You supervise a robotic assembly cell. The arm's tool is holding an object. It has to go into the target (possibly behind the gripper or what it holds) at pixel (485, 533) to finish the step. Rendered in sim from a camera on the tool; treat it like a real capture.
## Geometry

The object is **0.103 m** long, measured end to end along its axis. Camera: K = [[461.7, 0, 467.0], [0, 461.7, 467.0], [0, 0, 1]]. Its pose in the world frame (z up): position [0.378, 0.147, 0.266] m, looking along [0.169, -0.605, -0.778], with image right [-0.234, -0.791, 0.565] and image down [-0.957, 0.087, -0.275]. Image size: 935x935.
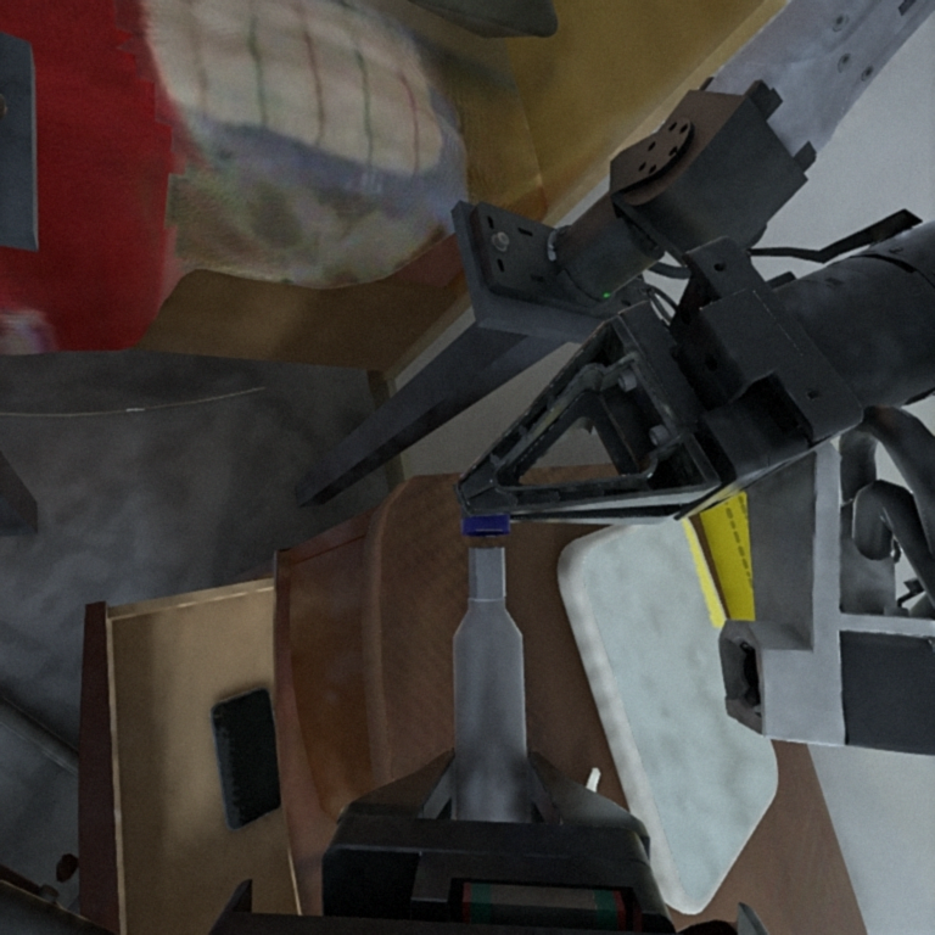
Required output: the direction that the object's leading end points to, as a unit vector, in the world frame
[0.98, -0.14, 0.17]
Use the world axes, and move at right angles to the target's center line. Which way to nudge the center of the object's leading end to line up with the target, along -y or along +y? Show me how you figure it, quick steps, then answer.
Move right ≈ -0.1 mm, along [-0.21, -0.77, 0.60]
Move farther from the camera ≈ -10.0 mm, along [-0.11, -0.59, -0.80]
y: -0.1 × -0.77 + -10.0 × -0.59 = 6.0 mm
Final answer: +y
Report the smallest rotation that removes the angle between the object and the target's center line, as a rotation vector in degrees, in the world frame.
[2, 7, -6]
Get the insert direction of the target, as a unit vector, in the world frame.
[0.97, -0.24, 0.04]
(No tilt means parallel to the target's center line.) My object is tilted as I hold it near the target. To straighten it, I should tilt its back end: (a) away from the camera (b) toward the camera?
b
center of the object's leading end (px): (486, 547)
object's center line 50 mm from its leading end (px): (490, 684)
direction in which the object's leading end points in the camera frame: [-0.02, -0.99, 0.12]
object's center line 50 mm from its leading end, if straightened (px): (490, 690)
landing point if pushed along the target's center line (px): (486, 536)
